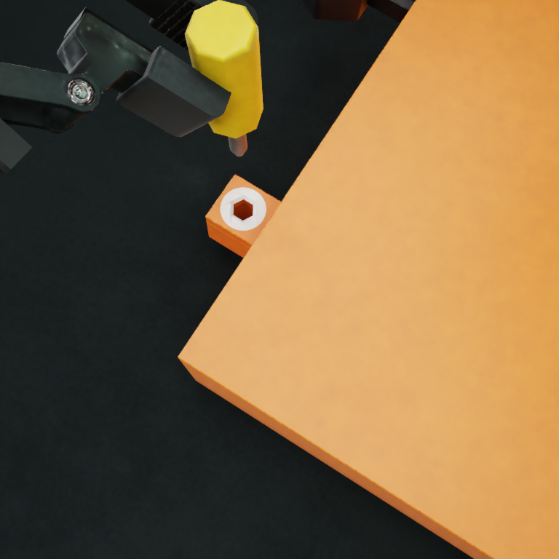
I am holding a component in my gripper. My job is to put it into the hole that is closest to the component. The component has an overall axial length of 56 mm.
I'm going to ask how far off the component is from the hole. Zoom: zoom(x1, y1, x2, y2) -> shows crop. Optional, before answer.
zoom(180, 80, 340, 240)
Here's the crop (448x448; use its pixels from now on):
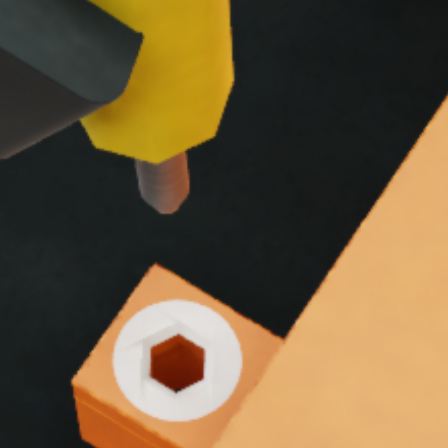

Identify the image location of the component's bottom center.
(167, 204)

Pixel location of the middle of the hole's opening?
(177, 360)

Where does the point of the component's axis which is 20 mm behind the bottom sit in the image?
(152, 105)

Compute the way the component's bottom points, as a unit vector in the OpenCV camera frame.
[0.01, 0.27, 0.96]

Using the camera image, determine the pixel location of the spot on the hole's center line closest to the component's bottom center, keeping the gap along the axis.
(176, 264)

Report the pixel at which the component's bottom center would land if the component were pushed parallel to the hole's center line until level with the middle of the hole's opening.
(168, 307)

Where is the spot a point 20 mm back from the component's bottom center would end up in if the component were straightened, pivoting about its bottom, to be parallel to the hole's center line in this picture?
(165, 109)

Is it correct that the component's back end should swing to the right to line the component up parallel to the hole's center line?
Yes

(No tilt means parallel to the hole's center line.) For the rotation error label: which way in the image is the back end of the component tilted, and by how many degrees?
Left, 3°

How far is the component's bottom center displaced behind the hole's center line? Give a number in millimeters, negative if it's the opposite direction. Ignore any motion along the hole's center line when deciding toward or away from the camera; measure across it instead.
6.6

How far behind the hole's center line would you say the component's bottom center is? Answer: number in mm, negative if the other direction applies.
6.6
